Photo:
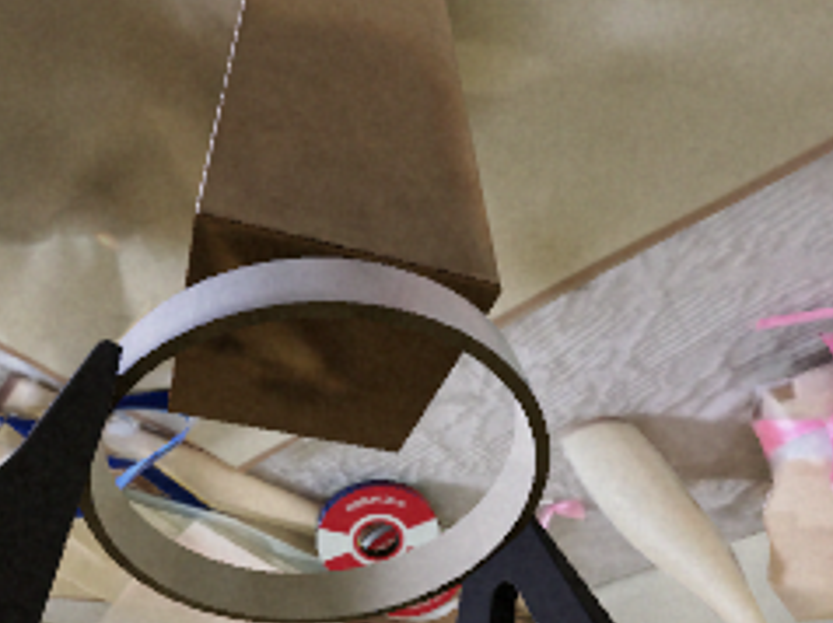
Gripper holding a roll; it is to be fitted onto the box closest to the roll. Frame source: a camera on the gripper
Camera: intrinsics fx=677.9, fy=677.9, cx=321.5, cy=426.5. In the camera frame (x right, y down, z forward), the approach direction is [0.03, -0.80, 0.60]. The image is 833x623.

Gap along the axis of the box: 34.1 mm
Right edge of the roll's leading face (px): (524, 450)
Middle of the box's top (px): (316, 359)
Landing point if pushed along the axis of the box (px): (318, 323)
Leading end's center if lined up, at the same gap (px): (310, 485)
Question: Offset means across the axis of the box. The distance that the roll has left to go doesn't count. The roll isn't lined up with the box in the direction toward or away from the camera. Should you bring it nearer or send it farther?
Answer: Farther
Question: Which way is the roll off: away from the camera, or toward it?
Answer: toward
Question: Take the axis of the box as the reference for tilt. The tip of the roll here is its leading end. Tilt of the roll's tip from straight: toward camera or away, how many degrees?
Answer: Away, 10.7°
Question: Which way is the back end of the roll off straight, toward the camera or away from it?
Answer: Toward the camera, by 10.7°.
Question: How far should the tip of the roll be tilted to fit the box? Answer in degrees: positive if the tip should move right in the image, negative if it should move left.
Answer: +4.6°
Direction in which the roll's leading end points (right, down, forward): [-0.06, -0.68, 0.73]
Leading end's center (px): (312, 453)
